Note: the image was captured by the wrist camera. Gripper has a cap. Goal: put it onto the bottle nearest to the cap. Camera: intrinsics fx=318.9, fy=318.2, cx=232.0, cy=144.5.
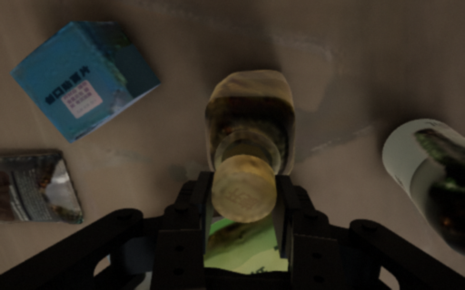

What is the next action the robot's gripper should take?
Tilt the cap's rear end 6° left and 6° to the near side, pivoting on its leading end. Then push it straight on.

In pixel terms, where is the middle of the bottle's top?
[244, 173]

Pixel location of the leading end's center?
[244, 180]

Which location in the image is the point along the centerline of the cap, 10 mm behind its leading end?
[244, 192]

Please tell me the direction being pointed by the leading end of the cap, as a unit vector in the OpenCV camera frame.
[0.01, -0.47, 0.88]

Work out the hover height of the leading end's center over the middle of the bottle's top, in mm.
6.6 mm

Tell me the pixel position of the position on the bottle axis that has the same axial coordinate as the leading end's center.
[243, 179]

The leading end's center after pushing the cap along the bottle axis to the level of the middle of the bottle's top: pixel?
[245, 174]

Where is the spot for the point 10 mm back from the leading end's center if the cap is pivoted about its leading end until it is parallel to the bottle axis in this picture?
[242, 190]
